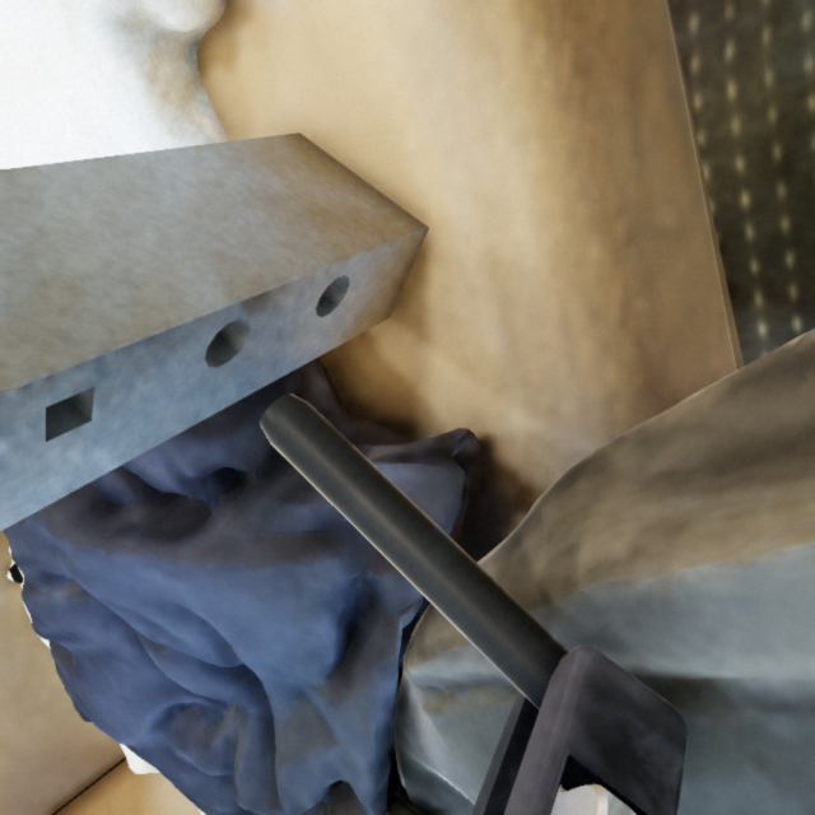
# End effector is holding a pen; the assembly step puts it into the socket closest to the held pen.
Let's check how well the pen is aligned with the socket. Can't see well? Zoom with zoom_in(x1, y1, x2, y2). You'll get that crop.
zoom_in(20, 230, 440, 650)
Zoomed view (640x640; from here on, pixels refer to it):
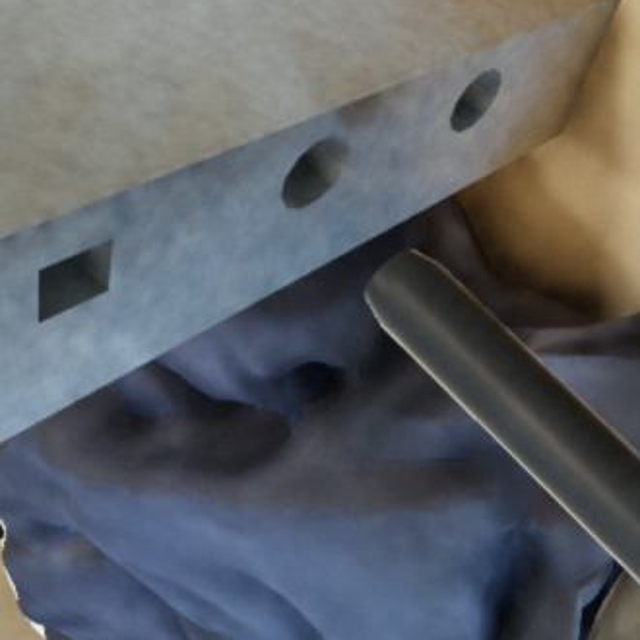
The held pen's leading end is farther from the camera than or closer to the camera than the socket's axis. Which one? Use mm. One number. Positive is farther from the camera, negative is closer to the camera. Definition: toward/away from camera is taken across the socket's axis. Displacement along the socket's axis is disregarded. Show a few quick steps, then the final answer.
Leading end at x=390, y=274, socket at x=316, y=172
Gap along the axis ≈ 18.9 mm
Pushed straight in, it lands at x=290, y=189
Its miss has a component of 8.2 px closer to the camera
Scale that way ≈ 3.56 px/mm
Offset = 8.2 / 3.56 = 2.3 mm
Answer: -2.3
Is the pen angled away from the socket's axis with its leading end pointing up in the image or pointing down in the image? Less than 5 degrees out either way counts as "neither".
neither
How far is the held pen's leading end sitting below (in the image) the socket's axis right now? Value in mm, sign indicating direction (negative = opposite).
4.1
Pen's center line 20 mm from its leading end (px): x=496, y=378
